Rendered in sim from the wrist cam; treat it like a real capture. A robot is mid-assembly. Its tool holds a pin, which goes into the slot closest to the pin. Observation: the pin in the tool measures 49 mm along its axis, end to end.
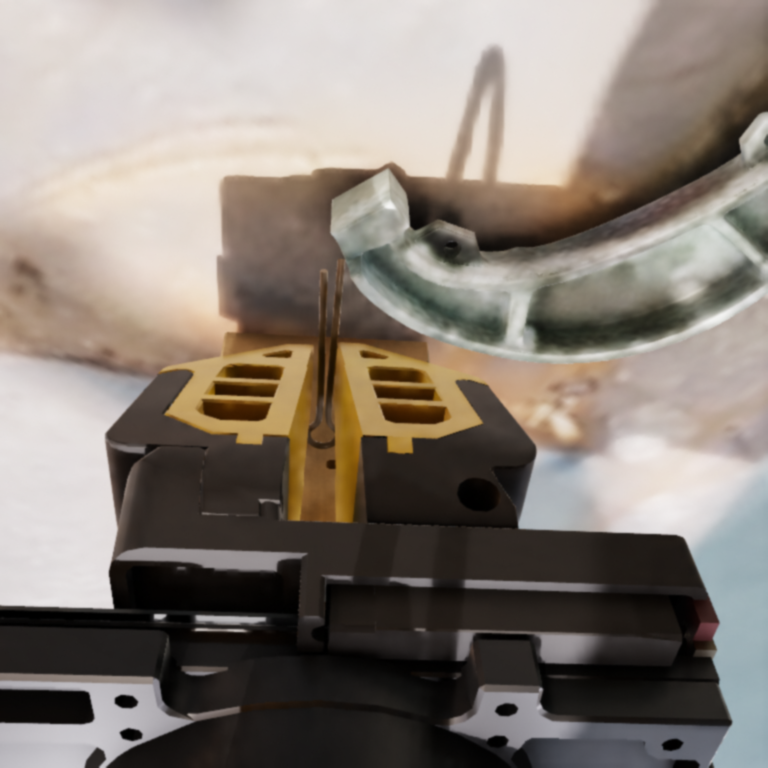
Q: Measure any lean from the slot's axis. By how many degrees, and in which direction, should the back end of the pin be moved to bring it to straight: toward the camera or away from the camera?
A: 2°, toward the camera

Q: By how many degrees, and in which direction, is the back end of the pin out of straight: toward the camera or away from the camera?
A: 2°, away from the camera

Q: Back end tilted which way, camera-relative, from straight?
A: Away from the camera.

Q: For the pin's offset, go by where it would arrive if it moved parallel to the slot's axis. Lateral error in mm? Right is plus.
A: -5.9 mm

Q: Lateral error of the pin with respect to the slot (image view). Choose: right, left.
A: Left

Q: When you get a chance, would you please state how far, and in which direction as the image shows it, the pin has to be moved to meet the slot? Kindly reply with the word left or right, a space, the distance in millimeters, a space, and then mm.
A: right 5.9 mm
